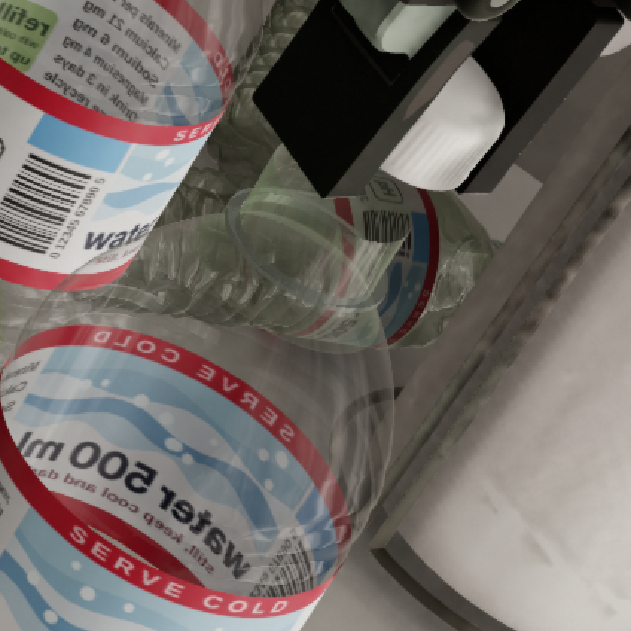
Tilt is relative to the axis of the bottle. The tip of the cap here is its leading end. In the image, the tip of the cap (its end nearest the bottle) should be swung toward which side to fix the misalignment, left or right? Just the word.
right
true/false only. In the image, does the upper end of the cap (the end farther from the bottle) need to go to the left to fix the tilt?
true
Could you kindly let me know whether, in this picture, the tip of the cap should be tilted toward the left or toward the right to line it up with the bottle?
The tip should be tilted toward the right.
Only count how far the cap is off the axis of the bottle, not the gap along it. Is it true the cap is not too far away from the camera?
No
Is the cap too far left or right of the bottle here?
right
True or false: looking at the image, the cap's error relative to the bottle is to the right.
True
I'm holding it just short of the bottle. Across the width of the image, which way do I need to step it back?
To the left.
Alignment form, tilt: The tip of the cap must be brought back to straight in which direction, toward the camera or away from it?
The tip must be brought back 1.5° toward the camera.
